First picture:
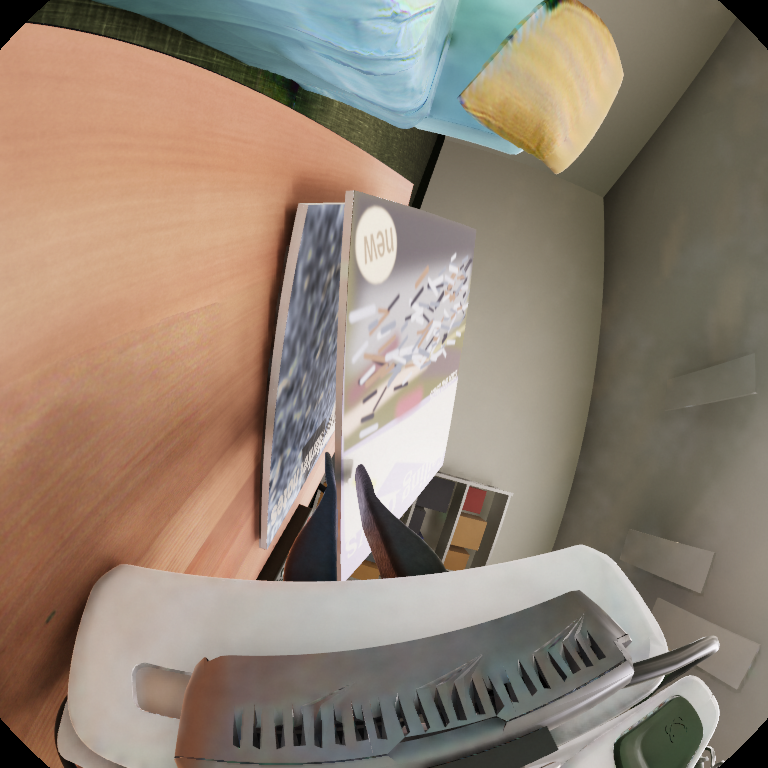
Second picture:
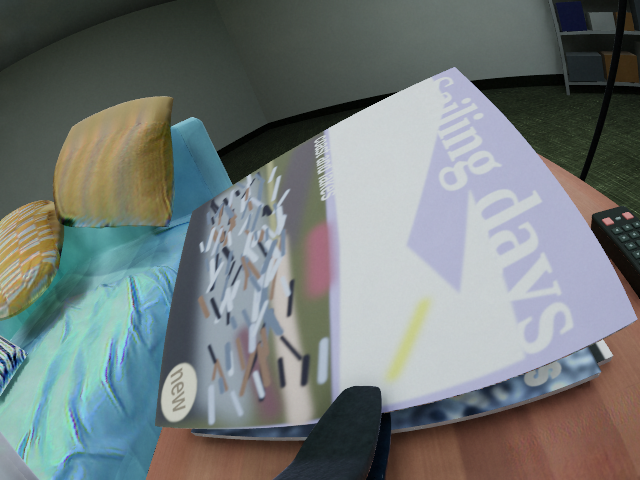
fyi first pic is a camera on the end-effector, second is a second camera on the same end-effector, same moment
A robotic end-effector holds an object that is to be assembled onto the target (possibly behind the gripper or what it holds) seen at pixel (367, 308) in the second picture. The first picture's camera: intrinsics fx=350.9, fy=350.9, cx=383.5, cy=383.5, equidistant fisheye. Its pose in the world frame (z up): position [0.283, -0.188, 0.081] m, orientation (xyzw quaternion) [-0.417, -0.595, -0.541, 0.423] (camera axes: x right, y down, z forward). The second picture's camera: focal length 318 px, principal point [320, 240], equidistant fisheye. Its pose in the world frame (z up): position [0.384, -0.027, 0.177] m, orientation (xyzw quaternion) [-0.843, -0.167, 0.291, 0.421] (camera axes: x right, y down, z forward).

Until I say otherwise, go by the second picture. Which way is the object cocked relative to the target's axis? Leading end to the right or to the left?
right

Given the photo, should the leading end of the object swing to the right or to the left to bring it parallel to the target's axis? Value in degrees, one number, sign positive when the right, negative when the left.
-15.3

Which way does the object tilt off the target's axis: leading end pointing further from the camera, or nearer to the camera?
further

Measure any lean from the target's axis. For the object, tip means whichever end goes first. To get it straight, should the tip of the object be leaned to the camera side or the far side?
Lean it 17.6° to the camera side.

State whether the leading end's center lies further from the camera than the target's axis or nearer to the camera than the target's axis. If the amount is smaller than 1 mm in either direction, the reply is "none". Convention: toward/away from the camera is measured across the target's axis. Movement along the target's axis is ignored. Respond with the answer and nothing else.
nearer

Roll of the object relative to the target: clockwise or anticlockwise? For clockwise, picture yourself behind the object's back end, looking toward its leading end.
clockwise
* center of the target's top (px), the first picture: [326, 364]
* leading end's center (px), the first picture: [413, 388]
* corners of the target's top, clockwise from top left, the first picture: [304, 183], [386, 204], [336, 427], [267, 553]
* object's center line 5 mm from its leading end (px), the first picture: [419, 390]
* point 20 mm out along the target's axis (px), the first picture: [348, 371]
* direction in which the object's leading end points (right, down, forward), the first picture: [-0.86, -0.25, 0.44]
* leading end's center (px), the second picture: [315, 242]
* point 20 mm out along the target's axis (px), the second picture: [359, 288]
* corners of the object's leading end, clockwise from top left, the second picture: [196, 211], [456, 72], [633, 322], [160, 429]
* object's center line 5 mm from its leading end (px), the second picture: [310, 238]
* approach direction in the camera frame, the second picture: [0.35, 0.81, 0.48]
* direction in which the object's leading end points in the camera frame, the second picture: [0.52, 0.51, 0.69]
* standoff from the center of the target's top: 76.3 mm
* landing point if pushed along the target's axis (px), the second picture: [353, 328]
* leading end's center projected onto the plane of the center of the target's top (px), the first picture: [321, 360]
